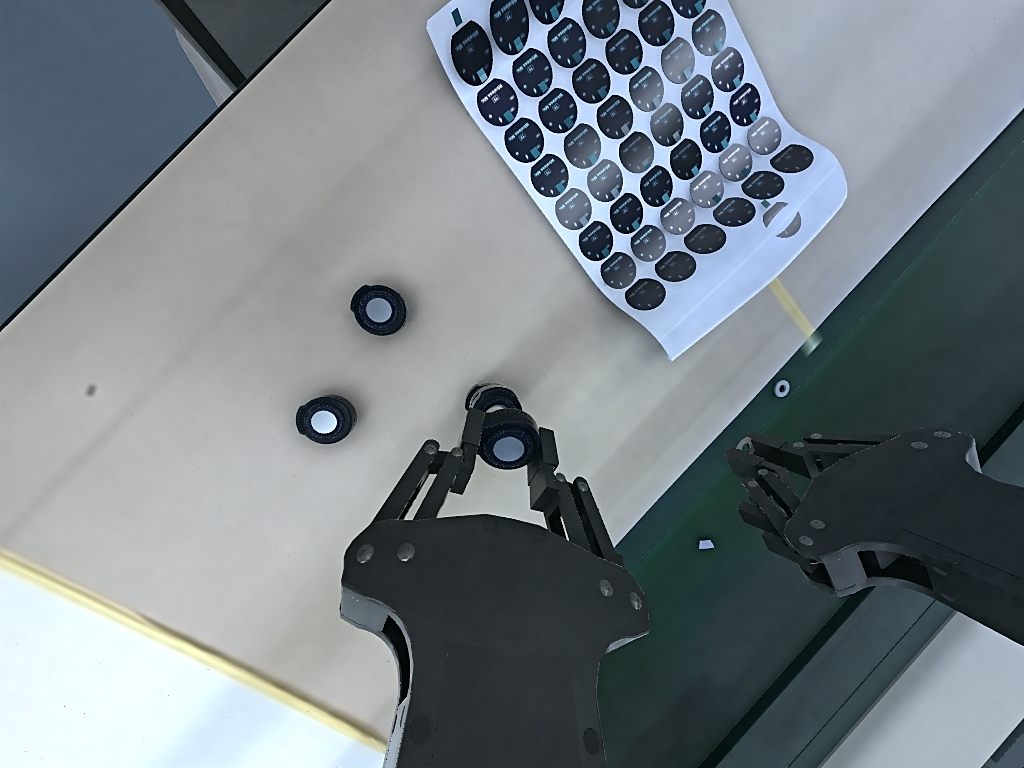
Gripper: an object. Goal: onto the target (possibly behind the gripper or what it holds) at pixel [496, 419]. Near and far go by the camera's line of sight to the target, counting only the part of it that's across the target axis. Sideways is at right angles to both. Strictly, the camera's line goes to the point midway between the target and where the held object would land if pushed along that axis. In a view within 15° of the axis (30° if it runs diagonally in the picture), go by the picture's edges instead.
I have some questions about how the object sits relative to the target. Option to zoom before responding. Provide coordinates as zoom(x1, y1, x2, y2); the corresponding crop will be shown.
zoom(460, 390, 560, 490)
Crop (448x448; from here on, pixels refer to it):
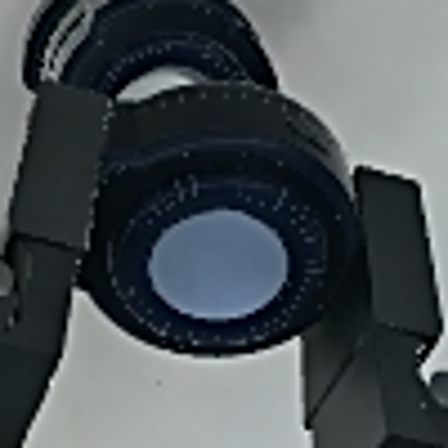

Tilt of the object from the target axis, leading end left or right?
Right

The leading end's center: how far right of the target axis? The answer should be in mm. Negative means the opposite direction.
1.2

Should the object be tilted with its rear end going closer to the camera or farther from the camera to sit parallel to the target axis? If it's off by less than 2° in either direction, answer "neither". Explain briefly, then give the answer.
Leading end at (207, 190)
10 mm back along its center line: (209, 251)
If it were straight, that would be at (224, 220)
The difference has a component of 21.9 px farther from the camera
At about 9.33 px/mm, that's 21.9 / 9.33 = 2.3 mm
Its rear end leans asin(2.3 / 10) = 13° that way, so its leading end points closer to the camera
Answer: Closer

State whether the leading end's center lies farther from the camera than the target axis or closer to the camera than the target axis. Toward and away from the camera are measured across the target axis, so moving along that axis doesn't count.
Farther

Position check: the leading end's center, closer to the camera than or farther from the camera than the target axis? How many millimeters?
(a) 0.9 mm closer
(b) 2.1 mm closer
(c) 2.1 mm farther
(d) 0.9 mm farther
c

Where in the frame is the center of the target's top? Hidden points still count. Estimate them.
(164, 130)

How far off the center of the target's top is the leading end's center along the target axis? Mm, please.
20.4 mm

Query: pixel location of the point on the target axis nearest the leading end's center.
(189, 179)

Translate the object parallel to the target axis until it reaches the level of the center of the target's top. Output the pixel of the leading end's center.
(180, 140)

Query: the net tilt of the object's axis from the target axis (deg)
21
